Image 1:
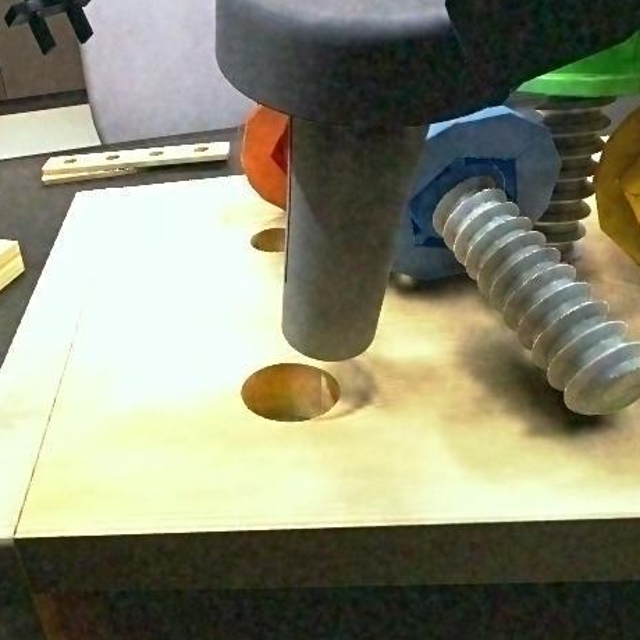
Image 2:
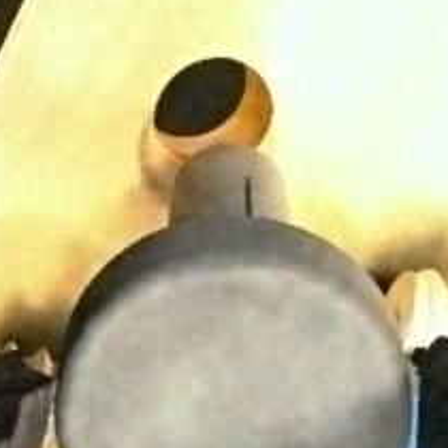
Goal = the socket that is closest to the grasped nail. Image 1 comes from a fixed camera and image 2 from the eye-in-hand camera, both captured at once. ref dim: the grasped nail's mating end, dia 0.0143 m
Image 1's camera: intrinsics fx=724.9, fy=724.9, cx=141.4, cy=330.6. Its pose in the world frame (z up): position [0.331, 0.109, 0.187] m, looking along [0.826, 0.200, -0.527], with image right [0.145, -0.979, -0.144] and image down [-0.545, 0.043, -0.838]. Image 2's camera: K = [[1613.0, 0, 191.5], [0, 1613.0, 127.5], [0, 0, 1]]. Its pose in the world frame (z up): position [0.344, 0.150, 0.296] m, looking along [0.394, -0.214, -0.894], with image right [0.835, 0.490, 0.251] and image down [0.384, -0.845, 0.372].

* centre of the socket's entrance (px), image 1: (289, 390)
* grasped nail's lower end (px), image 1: (327, 328)
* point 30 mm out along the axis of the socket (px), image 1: (281, 216)
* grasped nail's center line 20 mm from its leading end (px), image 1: (341, 226)
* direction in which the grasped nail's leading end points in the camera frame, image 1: [0.09, 0.67, 0.74]
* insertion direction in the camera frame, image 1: [0.14, 0.84, 0.53]
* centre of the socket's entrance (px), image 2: (213, 115)
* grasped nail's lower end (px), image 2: (229, 196)
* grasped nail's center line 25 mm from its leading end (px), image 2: (230, 283)
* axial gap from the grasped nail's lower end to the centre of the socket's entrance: 9.7 mm
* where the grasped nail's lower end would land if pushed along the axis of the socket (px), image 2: (208, 164)
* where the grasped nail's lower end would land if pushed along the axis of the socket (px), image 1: (328, 378)

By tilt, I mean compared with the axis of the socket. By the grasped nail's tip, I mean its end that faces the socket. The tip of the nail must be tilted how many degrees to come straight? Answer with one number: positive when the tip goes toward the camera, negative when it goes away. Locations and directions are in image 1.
+15°

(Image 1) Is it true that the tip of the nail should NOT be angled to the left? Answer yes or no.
yes

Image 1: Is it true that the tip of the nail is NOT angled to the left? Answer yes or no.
no

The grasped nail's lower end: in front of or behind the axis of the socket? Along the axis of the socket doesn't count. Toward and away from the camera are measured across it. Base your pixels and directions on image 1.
behind

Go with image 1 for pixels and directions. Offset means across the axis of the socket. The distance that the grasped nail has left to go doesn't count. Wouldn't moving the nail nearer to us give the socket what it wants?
Yes

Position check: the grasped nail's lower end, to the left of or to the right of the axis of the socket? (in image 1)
right

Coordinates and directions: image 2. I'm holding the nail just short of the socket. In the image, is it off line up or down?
down

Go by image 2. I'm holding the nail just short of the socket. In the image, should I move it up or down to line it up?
up

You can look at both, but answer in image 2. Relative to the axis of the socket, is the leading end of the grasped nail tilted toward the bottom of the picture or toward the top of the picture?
down

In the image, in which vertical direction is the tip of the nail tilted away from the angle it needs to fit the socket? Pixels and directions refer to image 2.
Down
